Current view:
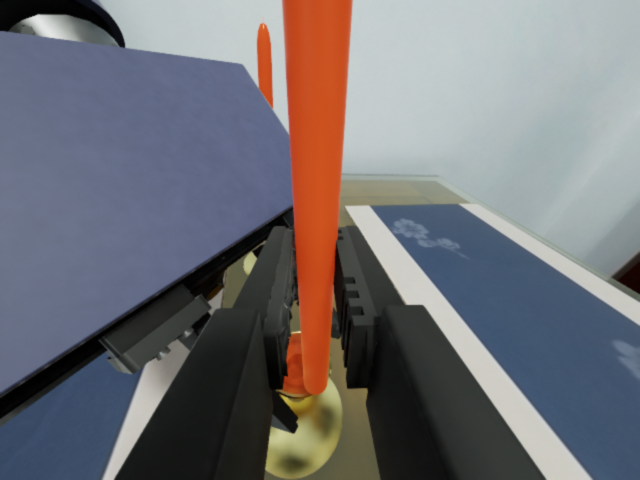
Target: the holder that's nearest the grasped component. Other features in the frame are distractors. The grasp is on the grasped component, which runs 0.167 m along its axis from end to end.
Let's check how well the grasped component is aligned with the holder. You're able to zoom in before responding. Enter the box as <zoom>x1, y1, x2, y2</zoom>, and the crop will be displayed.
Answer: <zoom>230, 280, 430, 480</zoom>
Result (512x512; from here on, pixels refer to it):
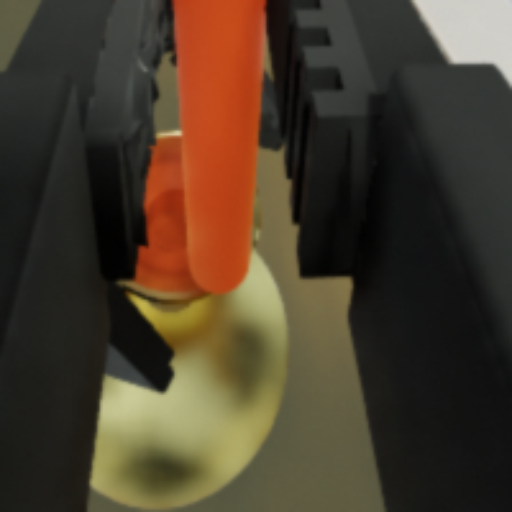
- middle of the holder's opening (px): (176, 205)
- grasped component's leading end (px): (219, 261)
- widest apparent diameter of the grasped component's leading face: 66 px
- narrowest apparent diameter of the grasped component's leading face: 60 px
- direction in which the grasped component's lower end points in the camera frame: [-0.01, 0.80, 0.59]
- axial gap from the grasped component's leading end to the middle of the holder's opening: 1 mm
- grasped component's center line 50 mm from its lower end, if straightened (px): (246, 101)
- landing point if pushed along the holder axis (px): (219, 263)
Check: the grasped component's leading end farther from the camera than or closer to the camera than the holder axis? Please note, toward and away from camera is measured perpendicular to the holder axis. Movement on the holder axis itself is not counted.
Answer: closer
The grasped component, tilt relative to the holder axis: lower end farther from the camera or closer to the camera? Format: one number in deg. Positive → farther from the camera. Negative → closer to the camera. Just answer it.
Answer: 1.6
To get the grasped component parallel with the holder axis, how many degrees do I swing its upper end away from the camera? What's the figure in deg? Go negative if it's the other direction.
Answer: 1.6
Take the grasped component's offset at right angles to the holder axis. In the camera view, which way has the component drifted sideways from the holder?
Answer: To the right
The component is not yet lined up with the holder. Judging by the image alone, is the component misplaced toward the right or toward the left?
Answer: Toward the right
